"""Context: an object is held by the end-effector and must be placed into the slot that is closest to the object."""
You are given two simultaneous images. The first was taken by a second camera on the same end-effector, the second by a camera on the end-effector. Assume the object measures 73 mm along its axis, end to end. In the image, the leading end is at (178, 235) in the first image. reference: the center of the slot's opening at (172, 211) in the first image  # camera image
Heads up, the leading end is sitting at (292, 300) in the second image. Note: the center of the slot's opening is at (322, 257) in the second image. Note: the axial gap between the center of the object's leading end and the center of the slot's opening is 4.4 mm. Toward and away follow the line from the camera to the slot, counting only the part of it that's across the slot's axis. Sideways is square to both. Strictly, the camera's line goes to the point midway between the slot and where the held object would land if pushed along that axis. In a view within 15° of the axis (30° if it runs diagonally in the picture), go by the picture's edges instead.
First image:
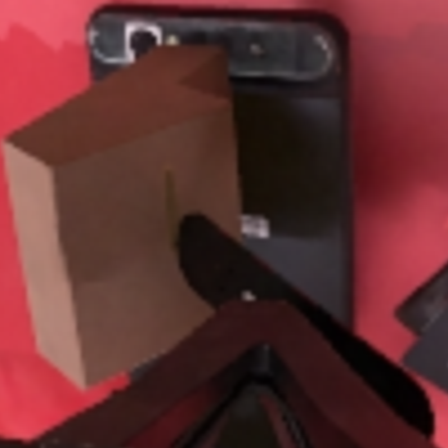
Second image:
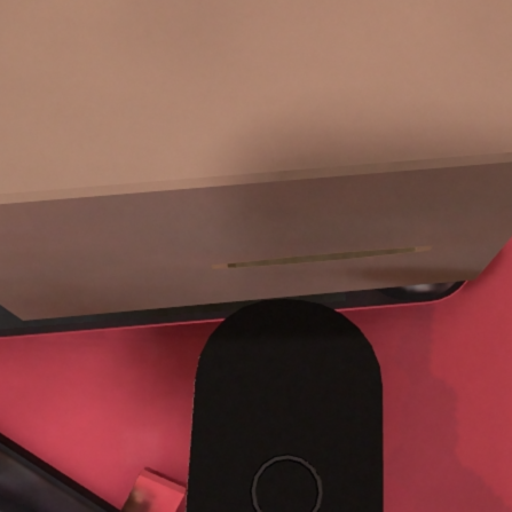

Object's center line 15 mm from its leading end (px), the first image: (219, 270)
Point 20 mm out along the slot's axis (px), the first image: (234, 242)
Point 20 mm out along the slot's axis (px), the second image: (343, 465)
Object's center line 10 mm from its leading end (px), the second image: (288, 405)
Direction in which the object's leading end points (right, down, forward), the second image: [0.02, -0.92, 0.40]
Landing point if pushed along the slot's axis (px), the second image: (288, 256)
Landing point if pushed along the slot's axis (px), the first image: (166, 228)

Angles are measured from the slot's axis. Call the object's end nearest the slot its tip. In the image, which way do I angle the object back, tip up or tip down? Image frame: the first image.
Tip down

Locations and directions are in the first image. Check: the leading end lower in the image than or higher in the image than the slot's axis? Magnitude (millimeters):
4 mm lower

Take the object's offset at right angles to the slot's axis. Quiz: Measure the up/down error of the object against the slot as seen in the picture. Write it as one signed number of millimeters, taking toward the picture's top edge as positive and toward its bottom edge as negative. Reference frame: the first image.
-4 mm

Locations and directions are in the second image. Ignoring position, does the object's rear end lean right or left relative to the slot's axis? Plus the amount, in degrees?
6.6° left

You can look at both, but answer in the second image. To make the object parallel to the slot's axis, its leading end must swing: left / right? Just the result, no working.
Left
